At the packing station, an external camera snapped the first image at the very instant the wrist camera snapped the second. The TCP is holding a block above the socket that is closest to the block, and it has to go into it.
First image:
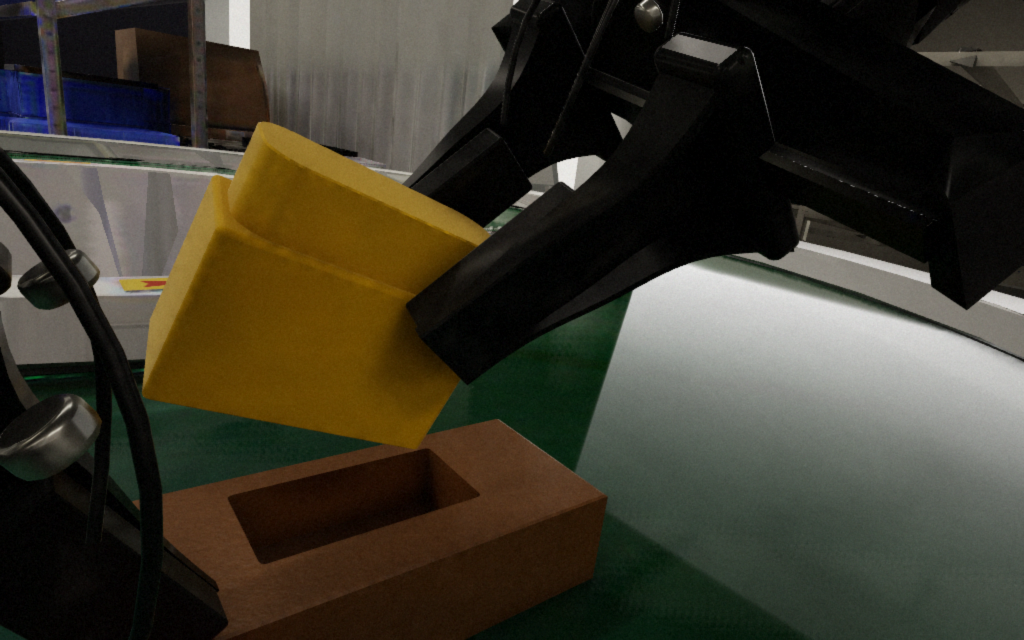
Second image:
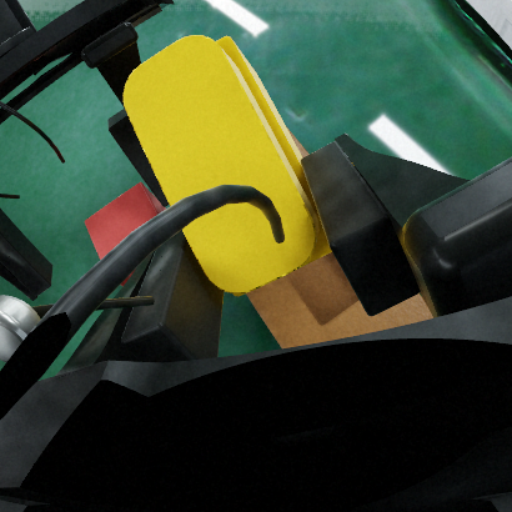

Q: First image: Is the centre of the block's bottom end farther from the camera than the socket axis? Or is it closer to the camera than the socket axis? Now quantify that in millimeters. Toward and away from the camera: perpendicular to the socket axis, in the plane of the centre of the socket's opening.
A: 12.9 mm closer

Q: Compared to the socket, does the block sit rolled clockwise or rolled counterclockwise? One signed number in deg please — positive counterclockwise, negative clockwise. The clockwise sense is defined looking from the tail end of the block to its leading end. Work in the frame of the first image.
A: -9

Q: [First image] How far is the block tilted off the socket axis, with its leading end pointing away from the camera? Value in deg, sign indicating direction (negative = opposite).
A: 8

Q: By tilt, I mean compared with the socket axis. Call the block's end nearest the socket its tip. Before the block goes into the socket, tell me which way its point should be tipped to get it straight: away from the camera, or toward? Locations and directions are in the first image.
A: Toward

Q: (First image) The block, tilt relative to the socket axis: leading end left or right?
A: Left

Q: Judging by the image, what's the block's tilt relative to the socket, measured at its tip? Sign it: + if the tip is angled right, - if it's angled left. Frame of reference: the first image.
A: -23°

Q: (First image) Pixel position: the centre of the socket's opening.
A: (359, 496)

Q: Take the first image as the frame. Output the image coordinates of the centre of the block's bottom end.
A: (290, 387)

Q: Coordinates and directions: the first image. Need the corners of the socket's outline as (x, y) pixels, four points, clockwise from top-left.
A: (226, 496), (428, 447), (482, 495), (260, 565)

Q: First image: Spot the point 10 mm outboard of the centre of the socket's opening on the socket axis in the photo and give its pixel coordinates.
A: (361, 465)

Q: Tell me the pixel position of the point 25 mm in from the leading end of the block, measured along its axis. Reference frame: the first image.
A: (335, 302)

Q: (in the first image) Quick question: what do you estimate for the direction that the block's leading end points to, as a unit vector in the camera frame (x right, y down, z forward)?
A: [-0.51, 0.82, 0.27]

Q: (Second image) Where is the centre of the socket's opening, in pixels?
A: (308, 242)

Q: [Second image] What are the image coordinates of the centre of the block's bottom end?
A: (258, 169)

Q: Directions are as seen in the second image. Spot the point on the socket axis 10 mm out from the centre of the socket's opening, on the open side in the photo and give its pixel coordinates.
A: (308, 235)

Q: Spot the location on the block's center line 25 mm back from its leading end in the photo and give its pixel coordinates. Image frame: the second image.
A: (241, 166)

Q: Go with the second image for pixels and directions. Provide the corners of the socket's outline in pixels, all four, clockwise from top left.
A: (237, 206), (296, 167), (384, 281), (321, 327)

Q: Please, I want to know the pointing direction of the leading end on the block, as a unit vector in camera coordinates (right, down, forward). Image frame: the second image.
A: [0.16, -0.05, 0.99]

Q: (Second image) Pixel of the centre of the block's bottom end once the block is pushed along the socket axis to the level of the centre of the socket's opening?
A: (270, 209)

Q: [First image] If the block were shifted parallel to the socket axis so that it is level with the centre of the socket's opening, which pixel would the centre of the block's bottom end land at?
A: (287, 527)

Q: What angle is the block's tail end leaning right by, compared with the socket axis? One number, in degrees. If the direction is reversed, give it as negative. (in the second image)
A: -7

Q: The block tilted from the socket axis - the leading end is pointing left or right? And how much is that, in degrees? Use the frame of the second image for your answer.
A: 7° right
